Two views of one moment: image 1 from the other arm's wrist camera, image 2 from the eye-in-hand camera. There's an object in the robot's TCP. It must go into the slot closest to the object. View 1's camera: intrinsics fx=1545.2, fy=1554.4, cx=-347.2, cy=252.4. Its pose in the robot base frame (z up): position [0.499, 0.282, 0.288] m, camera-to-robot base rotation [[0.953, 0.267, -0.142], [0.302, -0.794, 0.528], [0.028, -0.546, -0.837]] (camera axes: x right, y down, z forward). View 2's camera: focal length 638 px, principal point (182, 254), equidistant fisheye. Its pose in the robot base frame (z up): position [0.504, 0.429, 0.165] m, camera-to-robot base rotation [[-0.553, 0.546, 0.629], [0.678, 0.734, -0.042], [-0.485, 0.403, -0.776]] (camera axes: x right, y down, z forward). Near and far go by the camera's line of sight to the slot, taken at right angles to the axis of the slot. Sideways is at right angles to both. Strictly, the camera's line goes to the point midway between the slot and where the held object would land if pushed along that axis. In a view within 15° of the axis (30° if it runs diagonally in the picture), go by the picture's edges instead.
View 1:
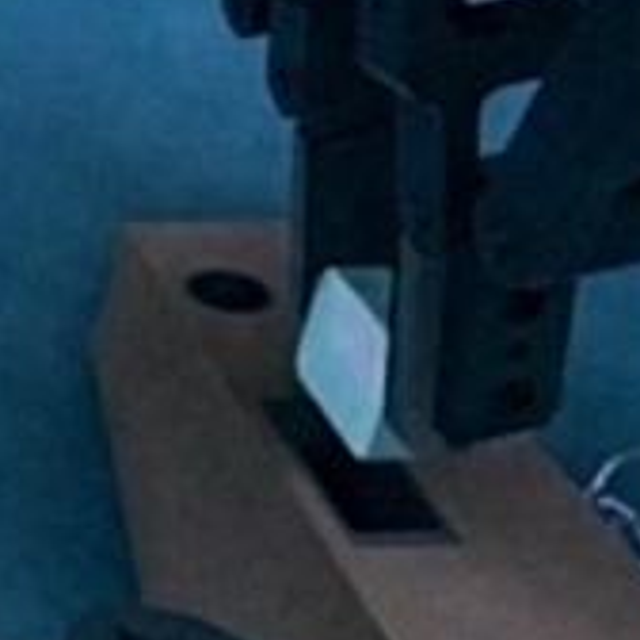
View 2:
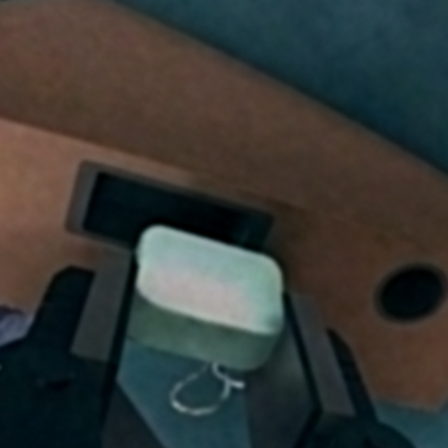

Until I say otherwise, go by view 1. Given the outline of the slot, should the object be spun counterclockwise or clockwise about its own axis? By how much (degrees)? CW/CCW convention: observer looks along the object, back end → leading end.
Clockwise, 1 degree
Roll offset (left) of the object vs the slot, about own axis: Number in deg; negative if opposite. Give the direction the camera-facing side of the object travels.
-1
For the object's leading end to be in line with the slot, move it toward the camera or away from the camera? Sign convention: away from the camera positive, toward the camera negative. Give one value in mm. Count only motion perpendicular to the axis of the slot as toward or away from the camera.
-9.6
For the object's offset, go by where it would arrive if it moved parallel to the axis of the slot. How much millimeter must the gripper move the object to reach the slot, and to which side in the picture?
1.8 mm to the right
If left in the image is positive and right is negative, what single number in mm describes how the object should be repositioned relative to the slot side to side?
-1.8 mm
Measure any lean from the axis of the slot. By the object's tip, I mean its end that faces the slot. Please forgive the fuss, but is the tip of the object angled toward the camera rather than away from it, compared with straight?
No
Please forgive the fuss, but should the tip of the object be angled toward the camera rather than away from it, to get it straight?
Yes
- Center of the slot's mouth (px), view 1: (353, 467)
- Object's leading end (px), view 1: (355, 414)
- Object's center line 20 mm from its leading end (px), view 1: (385, 309)
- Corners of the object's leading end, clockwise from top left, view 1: (293, 368), (349, 366), (423, 463), (362, 466)
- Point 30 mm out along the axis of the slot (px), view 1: (399, 302)
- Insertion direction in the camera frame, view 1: [0.00, 0.87, 0.49]
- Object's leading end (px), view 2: (206, 261)
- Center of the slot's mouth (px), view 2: (167, 223)
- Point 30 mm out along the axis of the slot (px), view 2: (154, 330)
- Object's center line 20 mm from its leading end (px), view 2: (201, 331)
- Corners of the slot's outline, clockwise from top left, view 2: (97, 169), (256, 216), (231, 271), (81, 229)
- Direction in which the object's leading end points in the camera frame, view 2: [0.07, -0.57, 0.82]
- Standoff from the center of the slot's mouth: 3.6 mm
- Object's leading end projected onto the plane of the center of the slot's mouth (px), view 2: (207, 250)
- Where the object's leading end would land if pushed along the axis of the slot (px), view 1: (350, 432)
